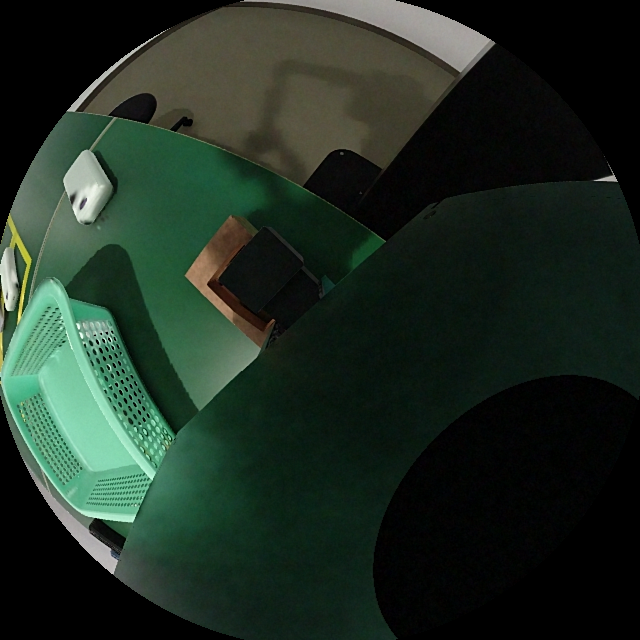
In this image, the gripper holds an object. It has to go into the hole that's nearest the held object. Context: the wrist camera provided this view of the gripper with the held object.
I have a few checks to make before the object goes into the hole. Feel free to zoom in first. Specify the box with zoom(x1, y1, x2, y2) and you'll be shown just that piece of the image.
zoom(110, 130, 400, 420)
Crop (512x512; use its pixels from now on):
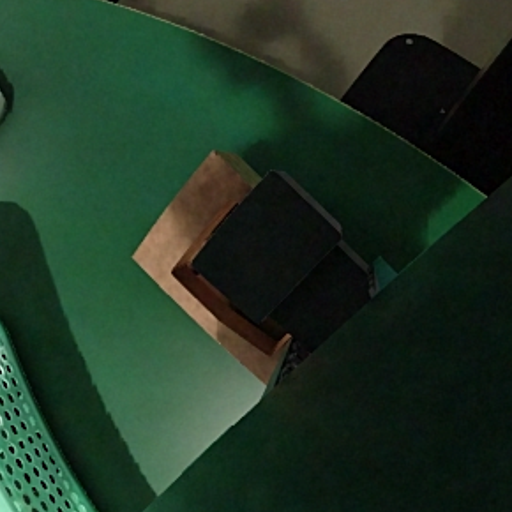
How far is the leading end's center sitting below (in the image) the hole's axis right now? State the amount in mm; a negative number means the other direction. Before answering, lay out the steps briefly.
Leading end at (298, 258), hole at (246, 283)
Gap along the axis ≈ 5.3 mm
Pushed straight in, it lands at (300, 256)
Its miss has a component of 25.9 px toward the top of the picture
Scale that way ≈ 2.18 px/mm
Offset = 25.9 / 2.18 = 11.9 mm
=> -11.9
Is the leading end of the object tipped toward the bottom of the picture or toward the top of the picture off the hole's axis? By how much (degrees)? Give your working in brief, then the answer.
Leading end at (298, 258)
30 mm back along its center line: (290, 276)
If it were straight, that would be at (283, 275)
The difference has a component of 1.5 px toward the bottom of the picture
At about 2.75 px/mm, that's 1.5 / 2.75 = 0.5 mm
Its tail end leans asin(0.5 / 30) = 1° that way, so its leading end points toward the top of the picture
=> Up, 1 deg
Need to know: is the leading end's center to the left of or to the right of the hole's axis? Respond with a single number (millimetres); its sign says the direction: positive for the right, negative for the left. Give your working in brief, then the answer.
Leading end at (298, 258), hole at (246, 283)
Gap along the axis ≈ 5.3 mm
Pushed straight in, it lands at (300, 256)
Its miss has a component of 55.7 px to the right
Scale that way ≈ 2.15 px/mm
Offset = 55.7 / 2.15 = 25.9 mm
=> +25.9
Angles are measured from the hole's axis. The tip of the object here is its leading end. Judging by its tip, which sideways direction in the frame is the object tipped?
Left
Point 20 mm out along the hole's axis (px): (232, 296)
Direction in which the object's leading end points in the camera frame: [-0.08, -0.39, 0.92]
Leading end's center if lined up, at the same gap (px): (243, 286)
